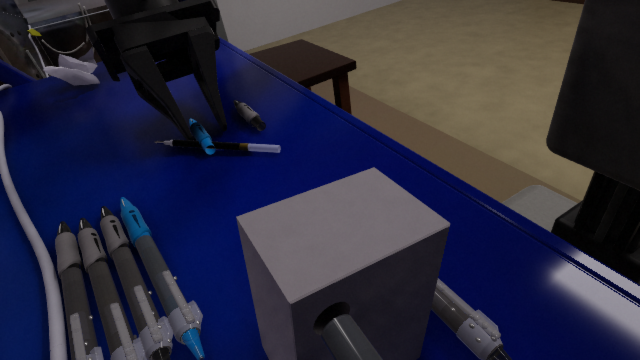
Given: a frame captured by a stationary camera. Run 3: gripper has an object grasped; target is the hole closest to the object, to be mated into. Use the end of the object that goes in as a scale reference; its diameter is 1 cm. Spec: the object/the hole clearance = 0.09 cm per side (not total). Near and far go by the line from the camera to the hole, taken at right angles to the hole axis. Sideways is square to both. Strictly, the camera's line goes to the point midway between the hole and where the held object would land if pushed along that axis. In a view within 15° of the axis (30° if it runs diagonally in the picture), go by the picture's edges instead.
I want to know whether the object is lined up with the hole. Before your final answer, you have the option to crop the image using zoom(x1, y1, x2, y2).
zoom(280, 260, 380, 360)
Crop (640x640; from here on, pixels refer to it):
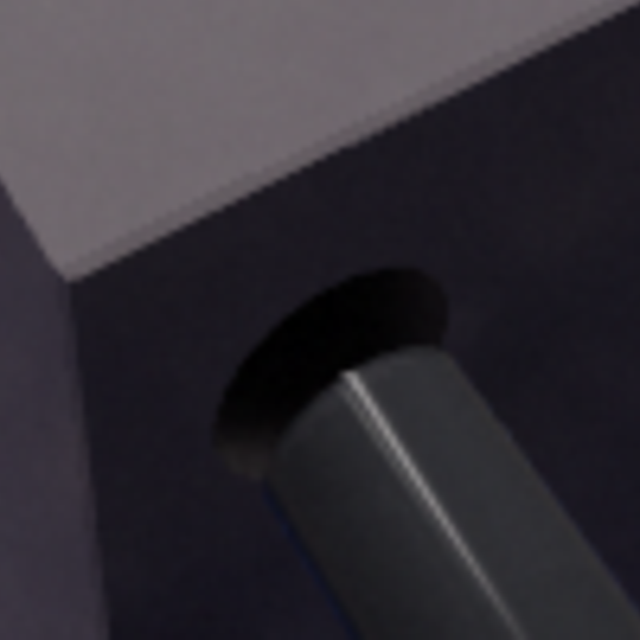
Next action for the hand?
Shift the object 2.5 mm to the near side. Then guide it straight in.
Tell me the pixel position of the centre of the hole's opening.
[333, 373]
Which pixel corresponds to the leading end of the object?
[362, 433]
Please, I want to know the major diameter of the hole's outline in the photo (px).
281
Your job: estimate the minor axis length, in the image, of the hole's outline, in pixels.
142
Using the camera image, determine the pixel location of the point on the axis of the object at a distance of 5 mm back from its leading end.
[426, 528]
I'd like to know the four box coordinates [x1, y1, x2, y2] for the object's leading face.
[262, 346, 458, 517]
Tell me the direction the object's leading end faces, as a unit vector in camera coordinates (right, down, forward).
[-0.50, -0.49, 0.71]
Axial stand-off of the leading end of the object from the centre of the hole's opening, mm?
1.6 mm
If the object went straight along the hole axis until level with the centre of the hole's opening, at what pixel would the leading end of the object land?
[342, 404]
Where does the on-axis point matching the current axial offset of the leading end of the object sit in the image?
[353, 402]
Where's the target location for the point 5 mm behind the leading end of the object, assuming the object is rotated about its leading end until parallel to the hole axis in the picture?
[427, 526]
